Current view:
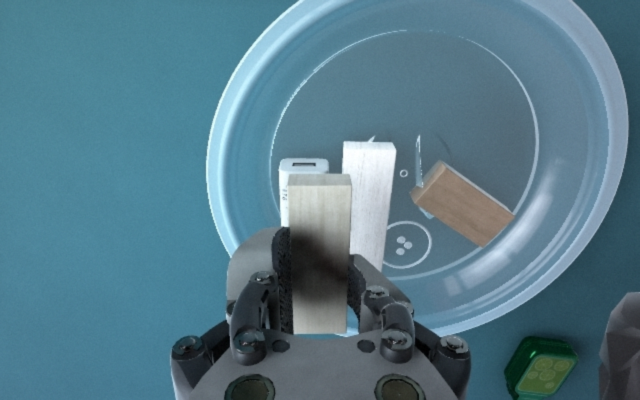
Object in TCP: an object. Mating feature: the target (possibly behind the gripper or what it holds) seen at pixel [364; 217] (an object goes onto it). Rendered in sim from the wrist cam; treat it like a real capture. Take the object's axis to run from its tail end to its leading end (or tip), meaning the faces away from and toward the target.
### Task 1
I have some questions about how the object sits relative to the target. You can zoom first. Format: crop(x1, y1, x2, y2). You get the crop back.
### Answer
crop(140, 80, 460, 400)
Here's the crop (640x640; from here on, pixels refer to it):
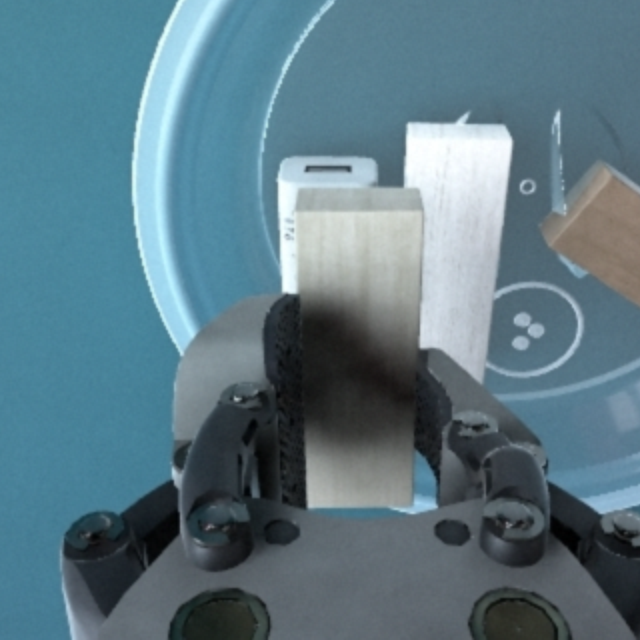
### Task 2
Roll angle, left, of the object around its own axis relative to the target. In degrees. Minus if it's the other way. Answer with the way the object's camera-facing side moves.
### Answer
1
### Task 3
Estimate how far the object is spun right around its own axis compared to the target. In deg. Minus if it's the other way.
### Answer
-1
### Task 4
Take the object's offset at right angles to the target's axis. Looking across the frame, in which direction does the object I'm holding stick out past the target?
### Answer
To the left.
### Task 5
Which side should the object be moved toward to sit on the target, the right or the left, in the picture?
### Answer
right
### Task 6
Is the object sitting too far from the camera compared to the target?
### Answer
No
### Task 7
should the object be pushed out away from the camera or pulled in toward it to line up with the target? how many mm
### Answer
pushed out away from the camera, 4.8 mm
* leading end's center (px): (358, 342)
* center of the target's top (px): (449, 275)
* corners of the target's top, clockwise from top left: (409, 137), (515, 139), (483, 391), (395, 390)
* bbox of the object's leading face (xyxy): [296, 186, 419, 471]
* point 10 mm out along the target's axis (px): (453, 292)
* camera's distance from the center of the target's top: 24.1 cm
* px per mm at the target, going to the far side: 2.7
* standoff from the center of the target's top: 0.0379 m
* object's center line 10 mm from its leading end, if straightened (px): (358, 365)
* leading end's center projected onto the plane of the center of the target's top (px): (358, 272)
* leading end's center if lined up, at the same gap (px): (465, 345)
